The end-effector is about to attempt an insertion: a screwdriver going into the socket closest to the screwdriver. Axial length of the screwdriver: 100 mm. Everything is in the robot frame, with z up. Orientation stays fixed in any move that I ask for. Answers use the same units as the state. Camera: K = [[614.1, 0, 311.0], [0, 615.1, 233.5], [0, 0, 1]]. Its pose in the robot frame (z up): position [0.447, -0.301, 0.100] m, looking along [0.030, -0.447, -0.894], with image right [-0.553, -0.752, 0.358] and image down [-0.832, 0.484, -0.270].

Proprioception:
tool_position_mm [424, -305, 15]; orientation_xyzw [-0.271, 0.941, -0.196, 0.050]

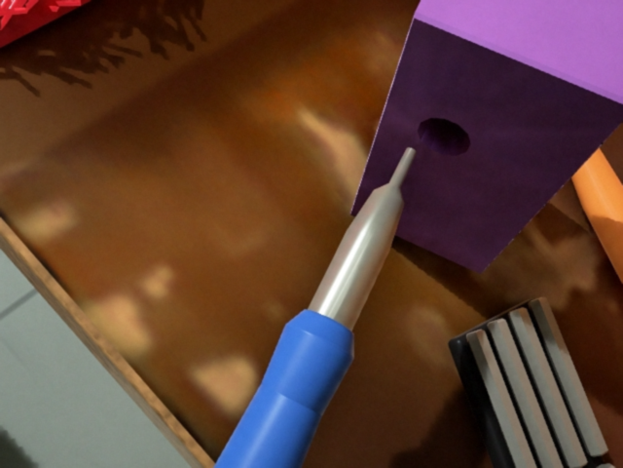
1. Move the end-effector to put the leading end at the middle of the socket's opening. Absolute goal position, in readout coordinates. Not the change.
[423, -308, 19]
